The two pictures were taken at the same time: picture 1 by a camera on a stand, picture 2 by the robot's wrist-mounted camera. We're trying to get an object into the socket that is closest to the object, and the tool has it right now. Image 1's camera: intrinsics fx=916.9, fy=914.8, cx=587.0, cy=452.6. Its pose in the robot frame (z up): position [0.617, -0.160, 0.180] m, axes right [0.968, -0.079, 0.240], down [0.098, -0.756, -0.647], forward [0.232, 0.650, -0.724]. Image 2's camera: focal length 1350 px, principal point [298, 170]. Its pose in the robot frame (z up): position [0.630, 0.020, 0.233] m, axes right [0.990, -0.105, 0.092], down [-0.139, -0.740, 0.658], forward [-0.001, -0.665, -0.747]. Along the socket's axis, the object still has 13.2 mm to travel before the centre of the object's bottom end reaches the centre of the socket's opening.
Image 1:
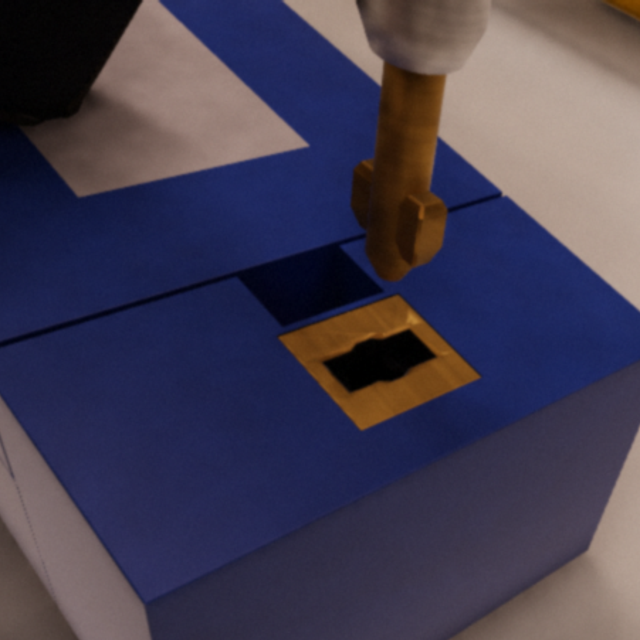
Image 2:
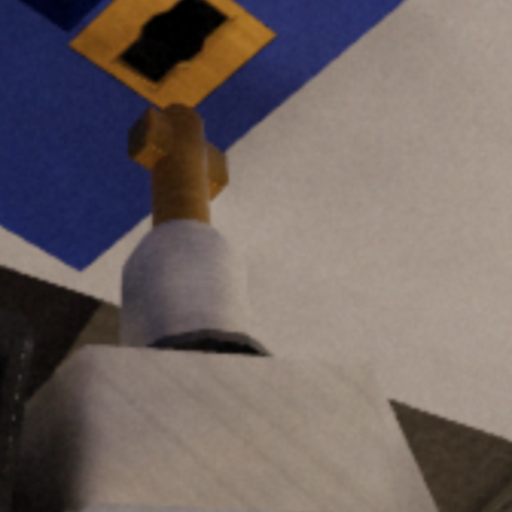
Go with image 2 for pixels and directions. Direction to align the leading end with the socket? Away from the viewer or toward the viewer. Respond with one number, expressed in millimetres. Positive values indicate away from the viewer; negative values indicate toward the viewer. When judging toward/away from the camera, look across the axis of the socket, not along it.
-0.5
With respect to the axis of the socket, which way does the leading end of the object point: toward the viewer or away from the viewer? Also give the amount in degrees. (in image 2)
away, 5 deg
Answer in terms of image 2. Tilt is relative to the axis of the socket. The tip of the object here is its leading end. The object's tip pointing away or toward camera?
away
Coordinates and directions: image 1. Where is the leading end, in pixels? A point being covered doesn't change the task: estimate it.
[389, 275]
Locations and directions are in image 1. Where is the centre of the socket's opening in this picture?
[381, 356]
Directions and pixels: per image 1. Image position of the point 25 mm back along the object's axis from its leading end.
[417, 55]
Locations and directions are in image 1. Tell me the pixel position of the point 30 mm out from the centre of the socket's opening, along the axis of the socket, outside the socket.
[404, 140]
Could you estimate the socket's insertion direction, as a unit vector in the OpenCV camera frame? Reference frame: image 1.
[-0.24, 0.65, 0.72]
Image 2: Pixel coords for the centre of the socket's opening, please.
[172, 40]
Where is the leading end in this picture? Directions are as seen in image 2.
[176, 112]
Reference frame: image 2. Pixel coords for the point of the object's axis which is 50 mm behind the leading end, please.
[191, 444]
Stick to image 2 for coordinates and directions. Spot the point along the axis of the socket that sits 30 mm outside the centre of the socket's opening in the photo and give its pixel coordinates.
[179, 210]
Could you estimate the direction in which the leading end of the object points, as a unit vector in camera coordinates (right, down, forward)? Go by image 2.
[-0.10, -0.59, 0.80]
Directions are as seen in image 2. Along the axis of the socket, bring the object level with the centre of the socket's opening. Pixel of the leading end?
[173, 43]
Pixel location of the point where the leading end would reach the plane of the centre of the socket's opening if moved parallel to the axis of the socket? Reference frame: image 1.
[380, 359]
